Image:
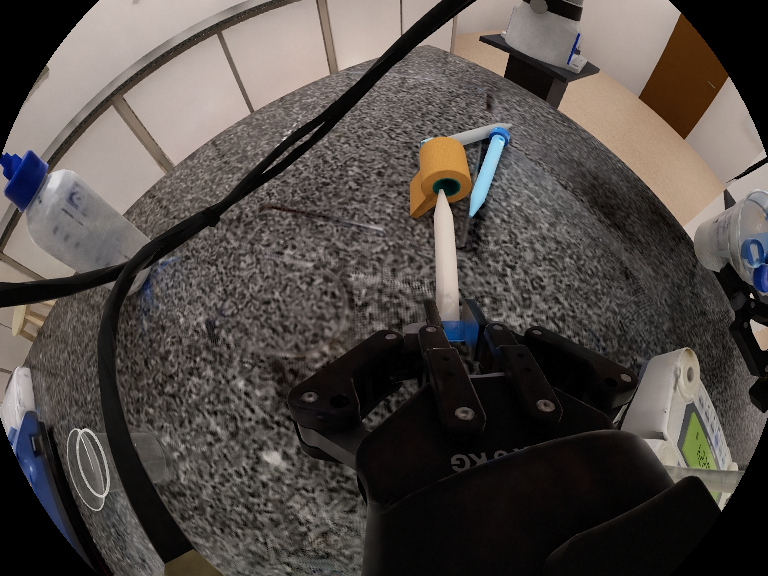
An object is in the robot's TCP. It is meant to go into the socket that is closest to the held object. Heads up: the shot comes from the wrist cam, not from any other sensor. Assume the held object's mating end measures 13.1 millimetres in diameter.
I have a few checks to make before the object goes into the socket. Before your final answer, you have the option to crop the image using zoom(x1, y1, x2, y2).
zoom(400, 150, 500, 250)
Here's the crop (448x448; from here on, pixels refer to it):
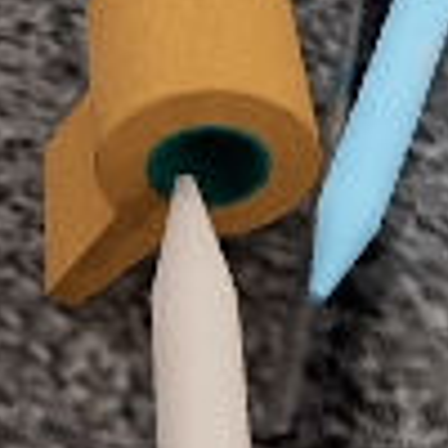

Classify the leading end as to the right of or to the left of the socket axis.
Left

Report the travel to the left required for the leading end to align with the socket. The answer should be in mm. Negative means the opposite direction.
-4

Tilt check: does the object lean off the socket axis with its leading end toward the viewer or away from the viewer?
Toward

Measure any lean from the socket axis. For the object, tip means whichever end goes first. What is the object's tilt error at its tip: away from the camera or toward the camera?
The tip is off by 6.5° toward the camera.

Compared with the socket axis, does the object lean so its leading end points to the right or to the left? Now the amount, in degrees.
0.9° right
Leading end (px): [184, 180]
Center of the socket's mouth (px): [208, 168]
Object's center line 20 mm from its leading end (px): [193, 286]
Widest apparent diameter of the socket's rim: 111 px
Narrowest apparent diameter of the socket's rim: 72 px
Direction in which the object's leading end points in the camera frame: [0.02, -0.97, 0.25]
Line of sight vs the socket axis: 48.7°
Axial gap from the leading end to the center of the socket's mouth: 2 mm
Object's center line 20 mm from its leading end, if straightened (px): [194, 278]
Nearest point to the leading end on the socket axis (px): [209, 176]
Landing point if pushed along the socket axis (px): [183, 172]
